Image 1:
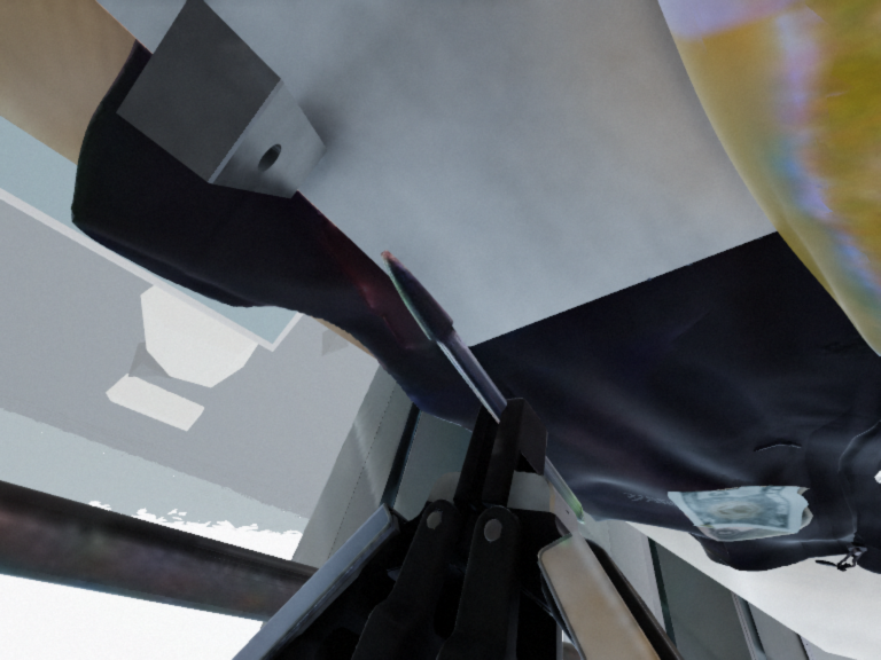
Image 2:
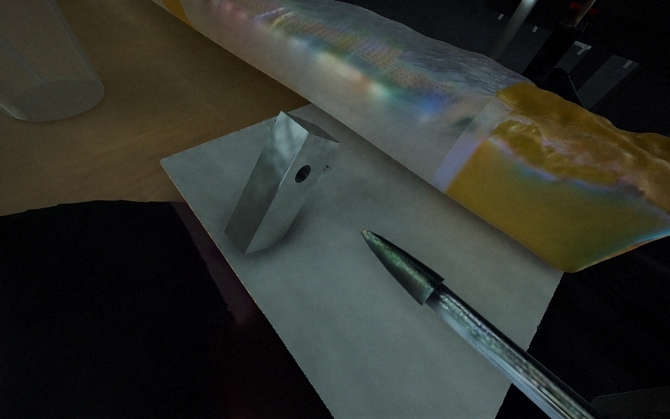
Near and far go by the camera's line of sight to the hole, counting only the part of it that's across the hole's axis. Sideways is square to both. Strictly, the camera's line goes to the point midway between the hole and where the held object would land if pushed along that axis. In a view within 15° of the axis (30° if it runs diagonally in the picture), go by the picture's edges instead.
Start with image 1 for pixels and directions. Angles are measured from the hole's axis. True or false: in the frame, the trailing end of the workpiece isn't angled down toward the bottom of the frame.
False
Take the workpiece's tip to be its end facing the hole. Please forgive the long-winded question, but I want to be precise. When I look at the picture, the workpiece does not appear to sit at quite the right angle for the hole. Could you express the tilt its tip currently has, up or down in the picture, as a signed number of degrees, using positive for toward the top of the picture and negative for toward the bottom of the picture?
+12°
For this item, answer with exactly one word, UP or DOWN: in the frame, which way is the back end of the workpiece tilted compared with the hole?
DOWN
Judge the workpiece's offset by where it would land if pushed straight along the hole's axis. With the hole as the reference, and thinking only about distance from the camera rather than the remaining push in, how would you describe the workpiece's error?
Further from the camera than the target
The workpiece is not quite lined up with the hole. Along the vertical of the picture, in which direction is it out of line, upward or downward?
Upward
